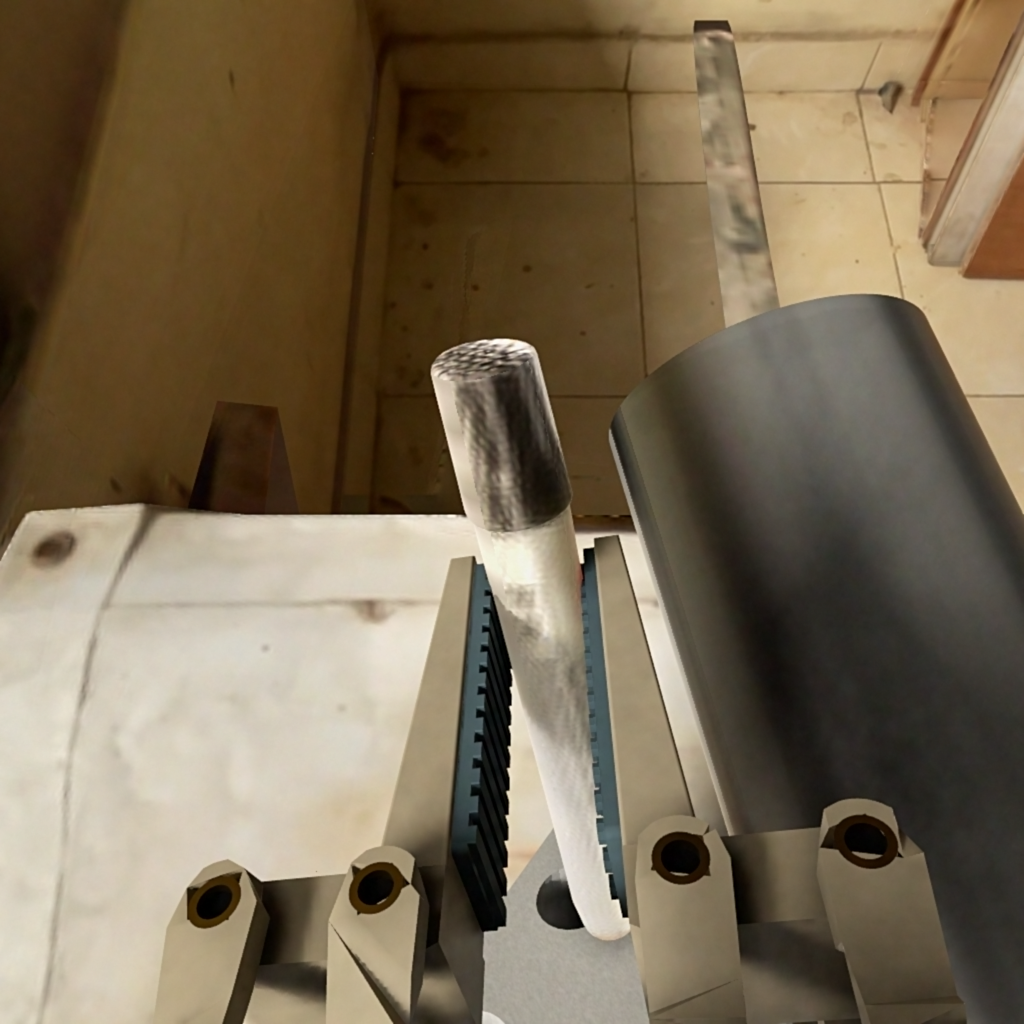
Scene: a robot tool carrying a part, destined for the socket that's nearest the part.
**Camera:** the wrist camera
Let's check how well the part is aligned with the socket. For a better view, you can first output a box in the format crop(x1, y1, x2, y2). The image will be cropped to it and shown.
crop(420, 664, 780, 1024)
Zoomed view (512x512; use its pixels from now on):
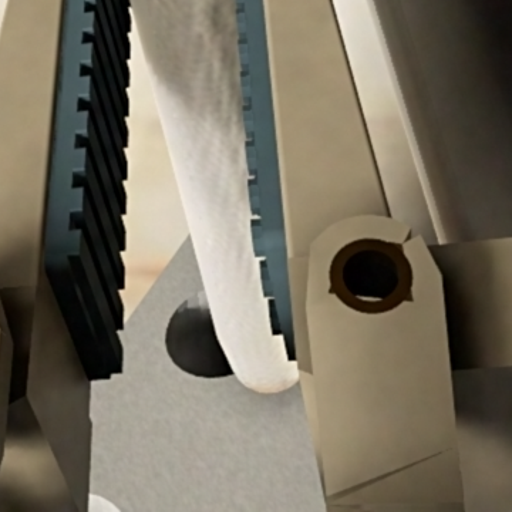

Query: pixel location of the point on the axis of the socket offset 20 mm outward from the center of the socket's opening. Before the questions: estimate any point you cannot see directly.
(199, 242)

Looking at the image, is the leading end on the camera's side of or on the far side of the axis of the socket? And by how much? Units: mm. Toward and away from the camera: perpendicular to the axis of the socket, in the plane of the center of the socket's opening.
Camera's side, 10.1 mm

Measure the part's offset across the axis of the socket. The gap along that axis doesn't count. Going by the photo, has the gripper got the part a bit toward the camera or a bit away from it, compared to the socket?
A bit toward the camera, 10.1 mm.

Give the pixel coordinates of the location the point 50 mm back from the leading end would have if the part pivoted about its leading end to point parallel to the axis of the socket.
(230, 109)

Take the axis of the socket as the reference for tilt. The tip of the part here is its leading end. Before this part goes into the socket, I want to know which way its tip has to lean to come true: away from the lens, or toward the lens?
Toward the lens

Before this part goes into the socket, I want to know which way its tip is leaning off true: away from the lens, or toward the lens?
Away from the lens

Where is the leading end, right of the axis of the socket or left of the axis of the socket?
Right

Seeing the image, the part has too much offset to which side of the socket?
The right

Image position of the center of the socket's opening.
(215, 331)

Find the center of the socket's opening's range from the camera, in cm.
22.7 cm

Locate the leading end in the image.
(269, 356)

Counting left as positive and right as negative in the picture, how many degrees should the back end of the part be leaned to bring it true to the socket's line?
-2.4°

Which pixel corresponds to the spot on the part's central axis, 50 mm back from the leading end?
(223, 153)
